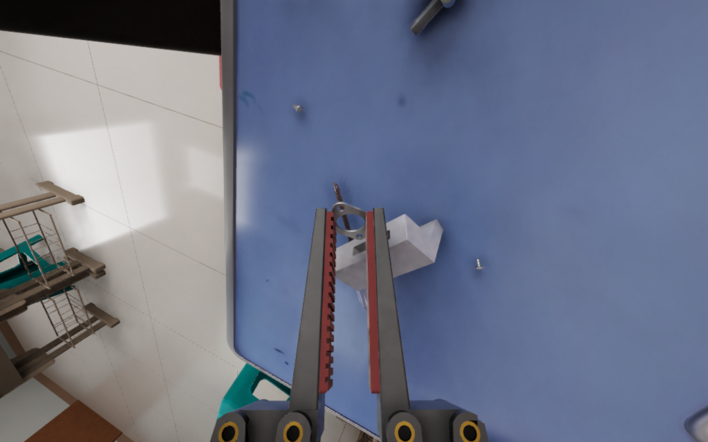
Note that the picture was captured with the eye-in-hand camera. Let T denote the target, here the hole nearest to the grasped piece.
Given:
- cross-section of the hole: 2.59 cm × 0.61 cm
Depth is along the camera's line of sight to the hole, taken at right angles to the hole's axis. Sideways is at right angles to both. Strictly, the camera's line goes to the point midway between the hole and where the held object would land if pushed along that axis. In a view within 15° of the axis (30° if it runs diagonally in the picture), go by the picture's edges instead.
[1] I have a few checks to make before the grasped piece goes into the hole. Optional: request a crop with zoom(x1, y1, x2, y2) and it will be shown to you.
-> zoom(280, 150, 410, 280)
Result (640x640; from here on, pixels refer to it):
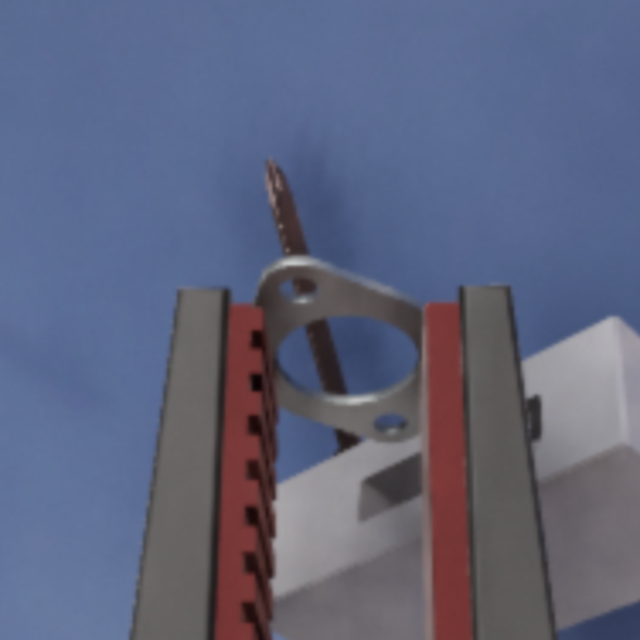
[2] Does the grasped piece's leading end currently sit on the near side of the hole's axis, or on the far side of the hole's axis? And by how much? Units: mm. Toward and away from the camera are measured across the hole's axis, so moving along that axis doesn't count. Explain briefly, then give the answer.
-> Leading end at [403, 438], hole at [446, 460]
Gap along the axis ≈ 8.1 mm
Pushed straight in, it lands at [451, 473]
Its miss has a component of 12.0 px to the near side
Scale that way ≈ 5.68 px/mm
Offset = 12.0 / 5.68 = 2.1 mm
Answer: 2.1 mm to the near side
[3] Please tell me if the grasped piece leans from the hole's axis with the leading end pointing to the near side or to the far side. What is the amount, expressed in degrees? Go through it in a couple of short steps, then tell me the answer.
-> If it were straight, the grasped piece would be seen about 54° from end-on
It's seen about 39° from end-on
Its rear end leans 54 - 39 = 15° to the near side, so its leading end points to the far side
Answer: 15 degrees to the far side
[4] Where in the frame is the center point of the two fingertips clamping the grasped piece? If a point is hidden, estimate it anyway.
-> [347, 374]
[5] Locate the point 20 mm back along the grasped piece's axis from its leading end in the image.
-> [328, 327]
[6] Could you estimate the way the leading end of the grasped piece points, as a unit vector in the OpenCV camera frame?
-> [0.38, 0.57, 0.73]
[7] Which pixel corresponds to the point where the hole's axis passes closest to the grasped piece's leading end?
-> [398, 425]
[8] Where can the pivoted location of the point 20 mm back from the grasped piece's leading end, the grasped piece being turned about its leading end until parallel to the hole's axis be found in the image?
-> [269, 340]
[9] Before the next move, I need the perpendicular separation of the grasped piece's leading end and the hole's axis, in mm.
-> 2.3
